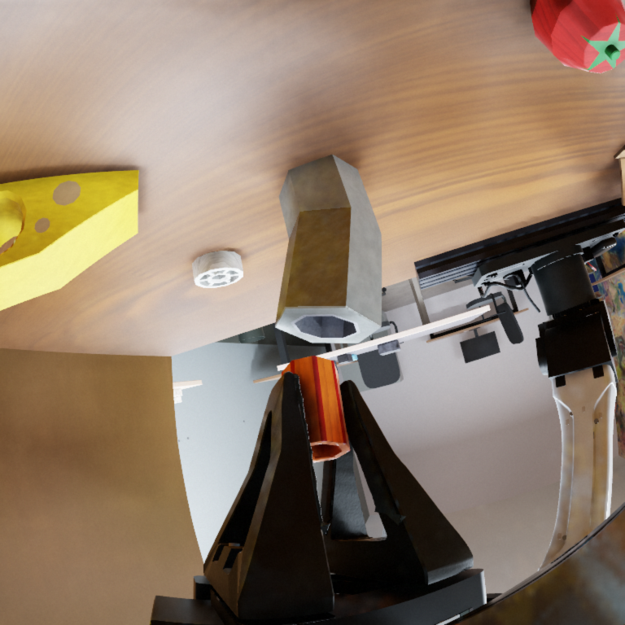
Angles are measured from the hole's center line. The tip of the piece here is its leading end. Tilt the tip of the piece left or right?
Right
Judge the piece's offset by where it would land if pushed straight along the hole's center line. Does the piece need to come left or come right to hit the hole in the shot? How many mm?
Right, 4.5 mm
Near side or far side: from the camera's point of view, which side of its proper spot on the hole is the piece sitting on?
Far side
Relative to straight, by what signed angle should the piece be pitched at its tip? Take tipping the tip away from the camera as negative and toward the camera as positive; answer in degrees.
+21°
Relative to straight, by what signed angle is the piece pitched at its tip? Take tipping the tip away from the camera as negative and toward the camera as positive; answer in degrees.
-21°
